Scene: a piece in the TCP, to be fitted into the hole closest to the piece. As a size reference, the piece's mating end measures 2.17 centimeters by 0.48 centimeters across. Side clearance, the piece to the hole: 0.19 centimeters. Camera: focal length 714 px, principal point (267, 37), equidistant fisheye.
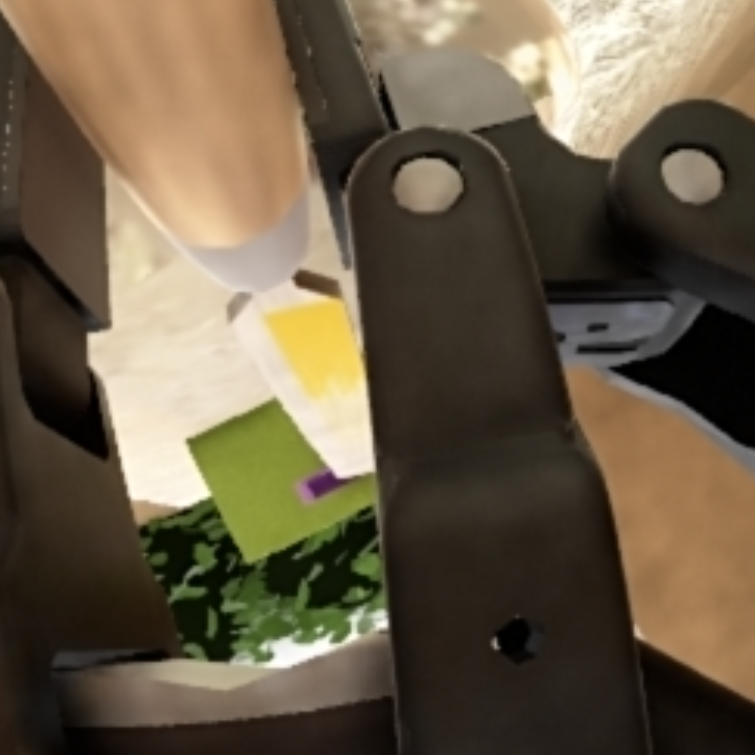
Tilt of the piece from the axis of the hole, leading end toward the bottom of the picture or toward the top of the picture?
Down
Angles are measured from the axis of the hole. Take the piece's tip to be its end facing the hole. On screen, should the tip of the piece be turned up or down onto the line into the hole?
up
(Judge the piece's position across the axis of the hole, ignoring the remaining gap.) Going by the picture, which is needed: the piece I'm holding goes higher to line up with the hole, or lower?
lower
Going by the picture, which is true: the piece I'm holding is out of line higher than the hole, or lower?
higher
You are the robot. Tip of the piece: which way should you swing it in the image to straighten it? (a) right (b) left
b
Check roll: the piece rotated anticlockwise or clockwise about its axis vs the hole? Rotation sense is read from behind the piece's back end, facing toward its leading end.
Clockwise
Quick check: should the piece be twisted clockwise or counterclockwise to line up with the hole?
counterclockwise
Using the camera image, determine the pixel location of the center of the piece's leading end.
(364, 467)
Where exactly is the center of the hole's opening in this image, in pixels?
(332, 477)
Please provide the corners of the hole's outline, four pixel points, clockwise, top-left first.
(298, 483), (356, 453), (366, 471), (309, 501)
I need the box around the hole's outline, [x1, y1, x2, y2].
[298, 453, 366, 501]
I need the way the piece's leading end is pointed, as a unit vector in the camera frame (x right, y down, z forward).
[0.21, 0.70, 0.68]
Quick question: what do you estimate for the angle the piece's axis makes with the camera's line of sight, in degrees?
12°
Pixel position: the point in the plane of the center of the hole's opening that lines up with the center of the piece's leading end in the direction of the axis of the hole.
(364, 467)
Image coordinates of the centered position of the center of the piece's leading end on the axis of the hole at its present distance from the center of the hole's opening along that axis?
(332, 477)
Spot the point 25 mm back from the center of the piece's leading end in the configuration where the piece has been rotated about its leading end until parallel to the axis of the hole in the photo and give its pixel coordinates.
(362, 466)
